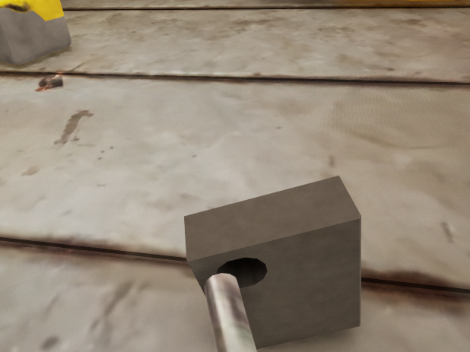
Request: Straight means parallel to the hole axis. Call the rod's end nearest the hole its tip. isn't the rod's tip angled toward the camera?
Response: no
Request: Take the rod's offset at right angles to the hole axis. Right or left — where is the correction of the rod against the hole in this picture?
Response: Right
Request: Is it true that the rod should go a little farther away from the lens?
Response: Yes
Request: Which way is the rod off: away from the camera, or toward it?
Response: toward
